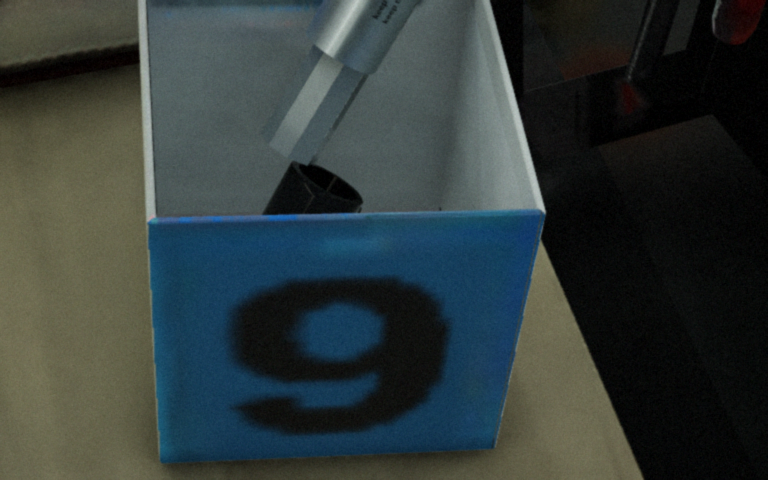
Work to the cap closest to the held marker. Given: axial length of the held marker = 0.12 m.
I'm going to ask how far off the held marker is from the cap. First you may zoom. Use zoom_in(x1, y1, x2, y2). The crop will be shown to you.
zoom_in(150, 0, 440, 290)
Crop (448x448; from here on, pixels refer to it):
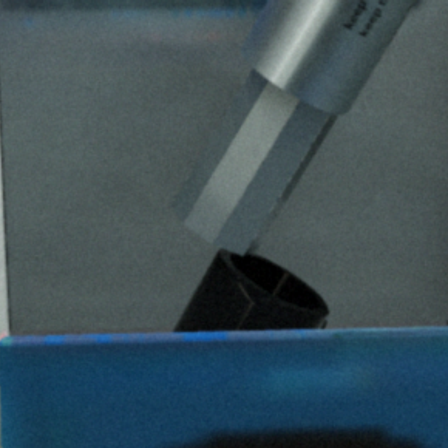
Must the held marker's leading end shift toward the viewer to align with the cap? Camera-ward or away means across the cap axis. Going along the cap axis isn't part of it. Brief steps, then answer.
Leading end at (213, 228), cap at (274, 280)
Gap along the axis ≈ 4.5 mm
Pushed straight in, it lands at (200, 250)
Its miss has a component of 11.7 px toward the viewer
Scale that way ≈ 1.51 px/mm
Offset = 11.7 / 1.51 = 7.7 mm
Answer: no
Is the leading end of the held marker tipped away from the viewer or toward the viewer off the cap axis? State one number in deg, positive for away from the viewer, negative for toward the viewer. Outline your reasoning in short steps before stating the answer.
If it were straight, the held marker would be seen about 75° from end-on
It's seen about 73° from end-on
Its back end leans 75 - 73 = 2° toward the viewer, so its leading end points away from the viewer
Answer: 2
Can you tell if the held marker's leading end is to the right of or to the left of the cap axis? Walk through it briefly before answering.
Leading end at (213, 228), cap at (274, 280)
Gap along the axis ≈ 4.5 mm
Pushed straight in, it lands at (200, 250)
Its miss has a component of 79.1 px to the left
Scale that way ≈ 5.84 px/mm
Offset = 79.1 / 5.84 = 13.5 mm
Answer: left
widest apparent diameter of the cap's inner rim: 102 px
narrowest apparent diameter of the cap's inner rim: 26 px
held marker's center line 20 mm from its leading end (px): (272, 130)
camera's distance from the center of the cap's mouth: 42.4 cm
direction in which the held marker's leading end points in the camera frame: [-0.51, 0.80, 0.31]
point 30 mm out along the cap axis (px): (361, 133)
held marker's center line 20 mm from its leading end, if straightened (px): (271, 128)
